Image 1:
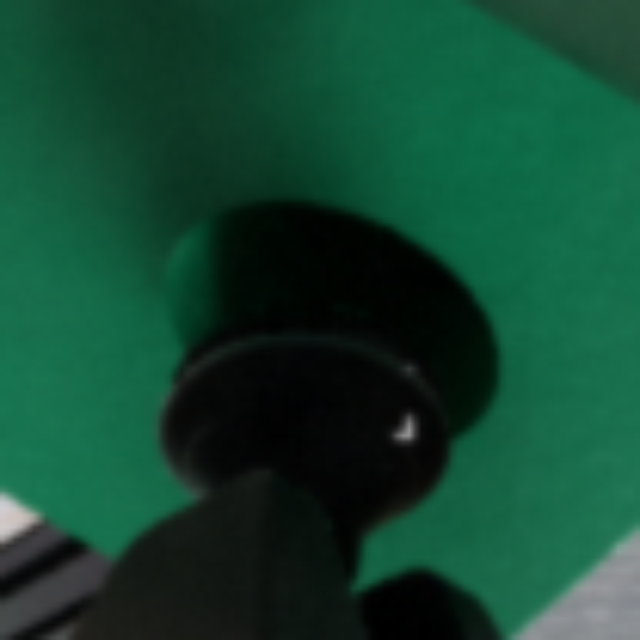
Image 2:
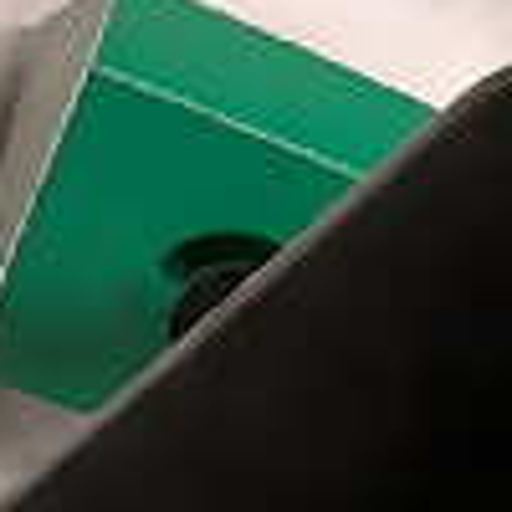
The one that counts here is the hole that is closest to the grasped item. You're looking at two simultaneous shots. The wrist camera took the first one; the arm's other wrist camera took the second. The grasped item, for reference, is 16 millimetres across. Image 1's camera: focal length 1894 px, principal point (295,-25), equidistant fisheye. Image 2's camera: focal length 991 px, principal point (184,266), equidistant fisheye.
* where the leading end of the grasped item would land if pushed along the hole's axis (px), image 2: (235,297)
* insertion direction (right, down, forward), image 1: [0.33, -0.54, 0.77]
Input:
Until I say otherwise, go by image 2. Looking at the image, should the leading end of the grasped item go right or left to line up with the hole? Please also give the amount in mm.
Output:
0 mm
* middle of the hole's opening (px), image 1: (329,335)
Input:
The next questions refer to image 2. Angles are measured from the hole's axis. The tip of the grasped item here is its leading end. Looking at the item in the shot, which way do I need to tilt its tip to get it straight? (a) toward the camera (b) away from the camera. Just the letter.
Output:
a
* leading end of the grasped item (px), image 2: (233,316)
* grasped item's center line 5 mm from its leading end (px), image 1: (303,453)
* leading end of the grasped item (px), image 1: (309,381)
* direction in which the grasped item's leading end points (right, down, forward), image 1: [0.07, -0.65, 0.76]
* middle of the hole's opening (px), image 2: (231,297)
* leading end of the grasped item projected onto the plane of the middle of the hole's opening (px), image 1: (328,340)
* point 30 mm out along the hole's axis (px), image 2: (217,496)
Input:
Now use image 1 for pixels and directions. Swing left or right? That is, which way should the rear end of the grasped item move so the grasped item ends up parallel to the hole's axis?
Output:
left
